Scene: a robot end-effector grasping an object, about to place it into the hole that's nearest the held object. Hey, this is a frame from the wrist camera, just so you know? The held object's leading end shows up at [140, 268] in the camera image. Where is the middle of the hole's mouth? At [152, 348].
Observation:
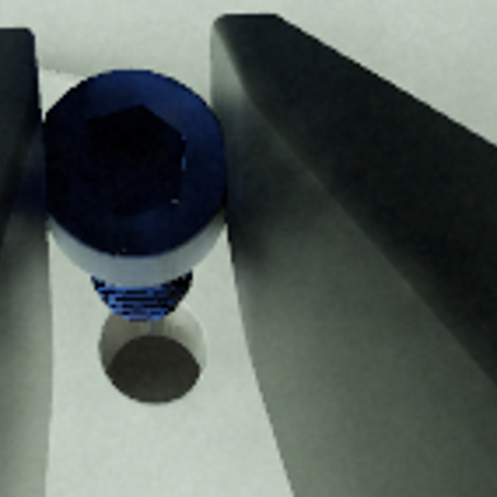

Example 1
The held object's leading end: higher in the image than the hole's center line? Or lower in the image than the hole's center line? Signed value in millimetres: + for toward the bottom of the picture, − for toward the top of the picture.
-1.7

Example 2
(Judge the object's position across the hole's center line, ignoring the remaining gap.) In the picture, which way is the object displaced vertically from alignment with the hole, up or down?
Up

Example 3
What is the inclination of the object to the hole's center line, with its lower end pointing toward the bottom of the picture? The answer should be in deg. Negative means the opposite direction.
-2

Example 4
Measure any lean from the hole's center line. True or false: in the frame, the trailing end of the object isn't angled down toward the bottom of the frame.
False

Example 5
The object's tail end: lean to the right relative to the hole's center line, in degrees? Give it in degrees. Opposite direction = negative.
0
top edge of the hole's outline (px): [148, 295]
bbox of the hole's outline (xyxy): [100, 295, 205, 402]
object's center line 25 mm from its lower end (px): [132, 172]
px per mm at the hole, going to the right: 11.7
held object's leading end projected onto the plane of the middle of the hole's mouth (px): [145, 328]
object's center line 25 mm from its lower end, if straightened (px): [133, 161]
